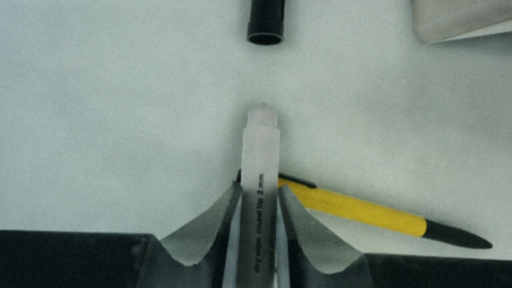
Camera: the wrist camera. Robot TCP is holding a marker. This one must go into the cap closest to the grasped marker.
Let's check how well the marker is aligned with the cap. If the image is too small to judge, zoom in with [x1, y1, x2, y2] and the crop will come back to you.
[170, 0, 440, 270]
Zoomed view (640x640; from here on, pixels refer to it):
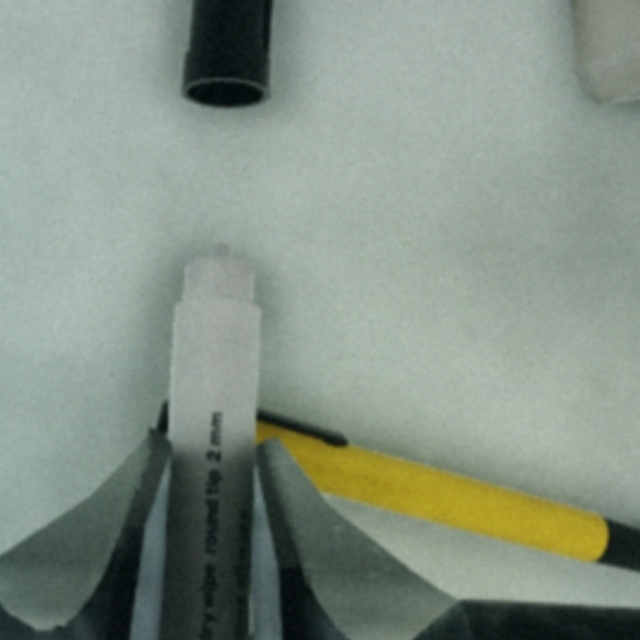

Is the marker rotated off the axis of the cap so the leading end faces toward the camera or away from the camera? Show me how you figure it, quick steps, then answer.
If it were straight, the marker would be seen about 82° from end-on
It's seen about 68° from end-on
Its tail end leans 82 - 68 = 14° toward the camera, so its leading end points away from the camera
So: away

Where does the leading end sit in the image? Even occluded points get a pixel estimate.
(222, 243)

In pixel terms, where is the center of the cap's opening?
(225, 94)

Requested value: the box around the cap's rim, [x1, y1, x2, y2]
[187, 80, 263, 106]

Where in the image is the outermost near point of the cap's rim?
(225, 80)

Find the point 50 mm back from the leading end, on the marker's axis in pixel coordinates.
(209, 514)

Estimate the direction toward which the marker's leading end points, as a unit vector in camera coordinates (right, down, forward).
[0.05, -0.97, 0.25]

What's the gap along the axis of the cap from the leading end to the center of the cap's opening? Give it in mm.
26.7 mm

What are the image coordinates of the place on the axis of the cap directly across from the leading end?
(219, 239)

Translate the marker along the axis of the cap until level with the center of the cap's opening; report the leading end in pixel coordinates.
(227, 102)
